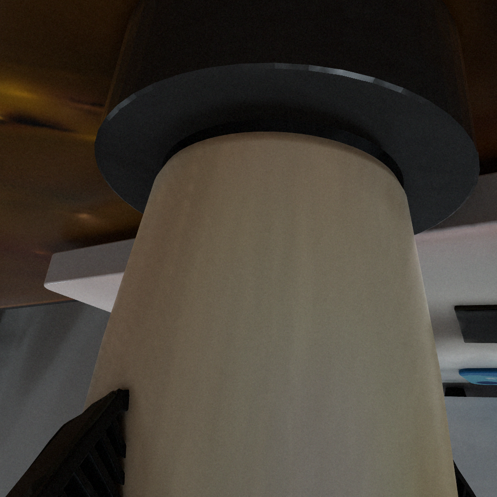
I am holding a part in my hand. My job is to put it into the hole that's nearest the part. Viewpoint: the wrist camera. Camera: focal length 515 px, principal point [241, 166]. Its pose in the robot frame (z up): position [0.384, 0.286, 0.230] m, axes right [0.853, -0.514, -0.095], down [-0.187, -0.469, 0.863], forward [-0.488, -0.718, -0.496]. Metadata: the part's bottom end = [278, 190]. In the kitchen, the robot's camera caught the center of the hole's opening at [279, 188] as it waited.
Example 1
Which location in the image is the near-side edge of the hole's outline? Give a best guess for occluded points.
[284, 119]

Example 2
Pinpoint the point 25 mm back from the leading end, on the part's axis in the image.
[272, 278]

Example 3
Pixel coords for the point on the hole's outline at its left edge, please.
[162, 180]

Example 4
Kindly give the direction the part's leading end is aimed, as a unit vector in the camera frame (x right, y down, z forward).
[0.09, -0.87, 0.48]

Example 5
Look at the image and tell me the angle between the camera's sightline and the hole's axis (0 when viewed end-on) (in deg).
62.3°

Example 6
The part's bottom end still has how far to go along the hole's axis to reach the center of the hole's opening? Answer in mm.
9 mm

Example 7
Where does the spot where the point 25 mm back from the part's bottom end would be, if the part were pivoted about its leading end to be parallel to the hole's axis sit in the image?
[272, 278]

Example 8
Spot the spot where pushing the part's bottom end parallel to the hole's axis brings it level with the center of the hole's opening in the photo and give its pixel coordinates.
[280, 164]

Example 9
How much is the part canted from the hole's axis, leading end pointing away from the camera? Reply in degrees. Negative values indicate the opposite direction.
-1.2

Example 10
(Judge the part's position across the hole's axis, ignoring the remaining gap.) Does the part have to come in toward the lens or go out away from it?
out

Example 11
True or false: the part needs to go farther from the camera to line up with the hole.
True

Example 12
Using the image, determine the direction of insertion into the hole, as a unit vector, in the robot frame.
[0.00, 0.00, -1.00]

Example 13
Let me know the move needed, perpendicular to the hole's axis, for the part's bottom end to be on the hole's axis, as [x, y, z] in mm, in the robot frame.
[-6.9, -13.0, 0.0]
